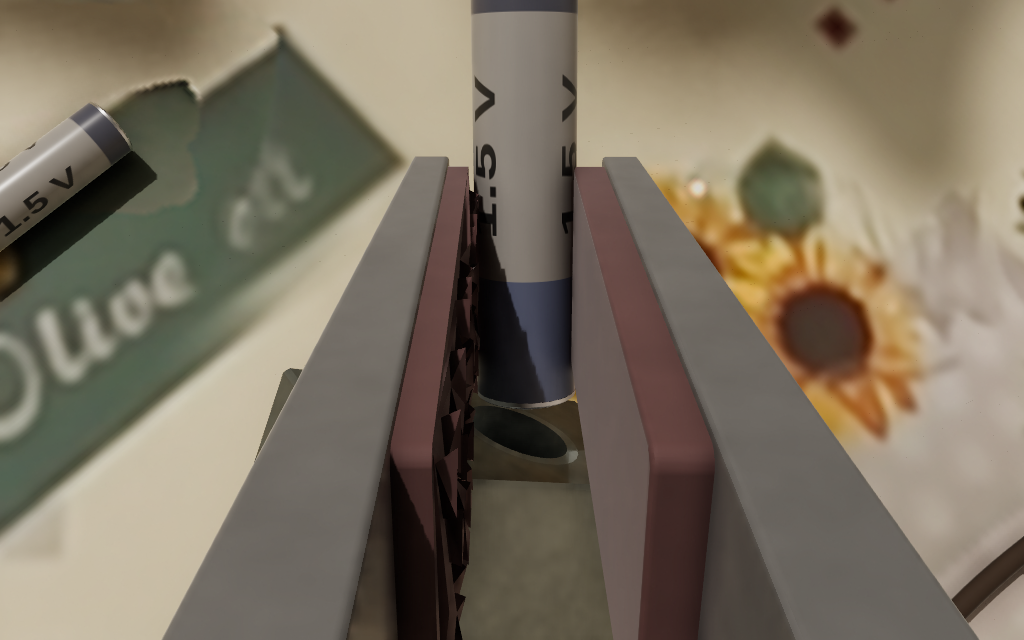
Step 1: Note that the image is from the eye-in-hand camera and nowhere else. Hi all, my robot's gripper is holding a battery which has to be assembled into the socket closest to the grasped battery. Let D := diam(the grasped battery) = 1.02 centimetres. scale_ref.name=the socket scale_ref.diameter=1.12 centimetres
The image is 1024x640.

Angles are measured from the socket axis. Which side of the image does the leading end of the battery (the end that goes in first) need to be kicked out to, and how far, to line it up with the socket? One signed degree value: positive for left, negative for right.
21°
